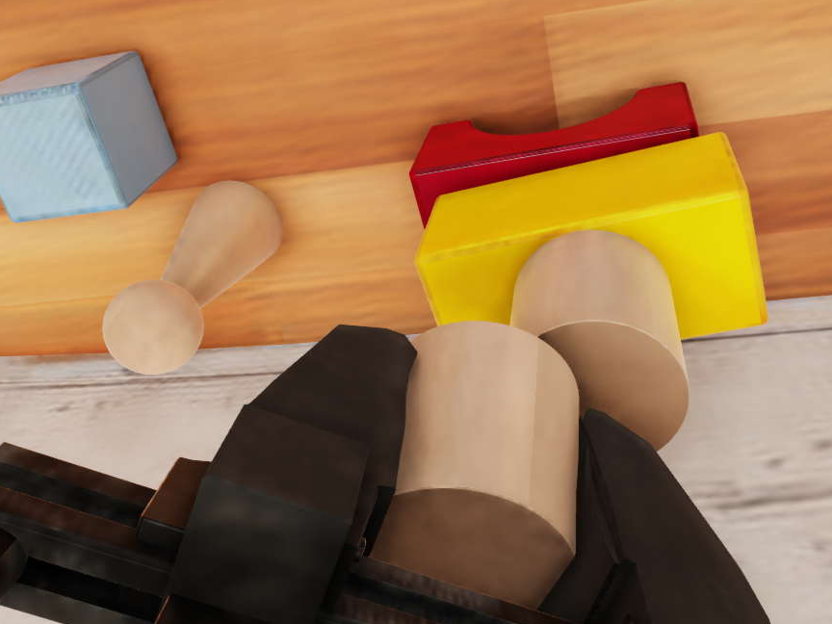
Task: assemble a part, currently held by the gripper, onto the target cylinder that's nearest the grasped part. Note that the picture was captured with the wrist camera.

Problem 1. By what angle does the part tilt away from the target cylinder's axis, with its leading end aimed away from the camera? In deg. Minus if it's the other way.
-6

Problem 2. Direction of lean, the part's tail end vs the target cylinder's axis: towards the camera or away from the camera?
away

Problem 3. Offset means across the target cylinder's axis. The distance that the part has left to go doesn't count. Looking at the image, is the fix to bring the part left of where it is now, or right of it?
The fix is to bring it right.

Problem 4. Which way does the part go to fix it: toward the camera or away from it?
Away from the camera, 1.5 mm.

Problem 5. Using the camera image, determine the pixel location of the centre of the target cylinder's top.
(594, 399)

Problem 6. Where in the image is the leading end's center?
(482, 394)

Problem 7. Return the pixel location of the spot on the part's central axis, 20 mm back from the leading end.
(467, 501)

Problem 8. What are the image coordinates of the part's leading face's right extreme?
(578, 403)

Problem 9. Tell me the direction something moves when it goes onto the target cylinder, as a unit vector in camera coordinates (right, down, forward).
[0.11, -0.48, 0.87]

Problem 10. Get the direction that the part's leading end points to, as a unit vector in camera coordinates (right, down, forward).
[0.10, -0.56, 0.82]

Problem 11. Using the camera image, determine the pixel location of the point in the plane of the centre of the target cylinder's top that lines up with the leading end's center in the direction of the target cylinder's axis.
(484, 380)
